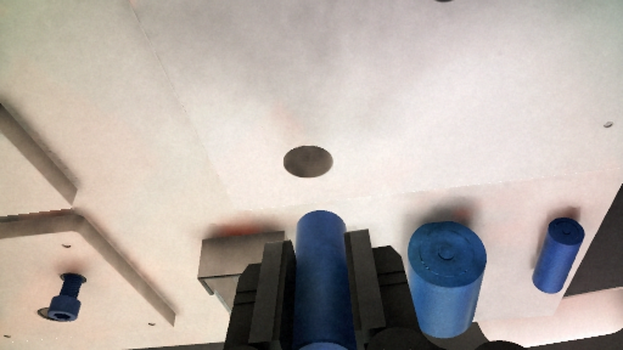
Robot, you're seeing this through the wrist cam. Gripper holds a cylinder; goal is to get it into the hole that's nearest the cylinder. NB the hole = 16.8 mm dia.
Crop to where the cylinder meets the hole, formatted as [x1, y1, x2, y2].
[130, 70, 410, 350]
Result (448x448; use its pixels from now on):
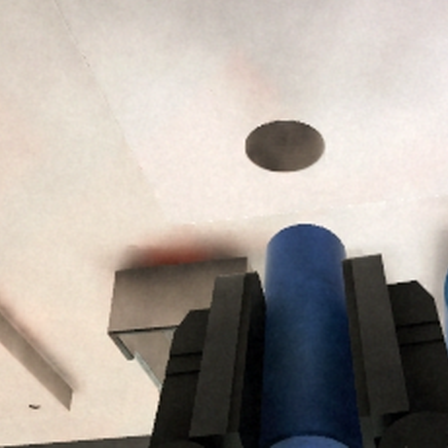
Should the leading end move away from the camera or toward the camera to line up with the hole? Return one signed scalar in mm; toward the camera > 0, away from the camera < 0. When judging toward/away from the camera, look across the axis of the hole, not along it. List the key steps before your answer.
Leading end at [305, 254], hole at [284, 147]
Gap along the axis ≈ 23.4 mm
Pushed straight in, it lands at [302, 161]
Its miss has a component of 14.9 px away from the camera
Scale that way ≈ 2.97 px/mm
Offset = 14.9 / 2.97 = 5.0 mm
Answer: 5.0
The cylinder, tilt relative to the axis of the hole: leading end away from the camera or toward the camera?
away
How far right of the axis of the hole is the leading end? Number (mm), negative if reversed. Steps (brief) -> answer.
Leading end at [305, 254], hole at [284, 147]
Gap along the axis ≈ 23.4 mm
Pushed straight in, it lands at [302, 161]
Its miss has a component of 17.4 px right
Scale that way ≈ 4.71 px/mm
Offset = 17.4 / 4.71 = 3.7 mm
Answer: 3.7
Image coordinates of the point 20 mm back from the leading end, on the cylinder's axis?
[307, 326]
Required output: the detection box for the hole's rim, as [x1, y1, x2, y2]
[244, 120, 324, 172]
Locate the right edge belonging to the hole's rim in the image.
[325, 146]
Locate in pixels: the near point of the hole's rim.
[283, 120]
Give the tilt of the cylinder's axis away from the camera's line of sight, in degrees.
39
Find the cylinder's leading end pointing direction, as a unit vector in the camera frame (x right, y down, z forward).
[0.01, -0.54, 0.84]
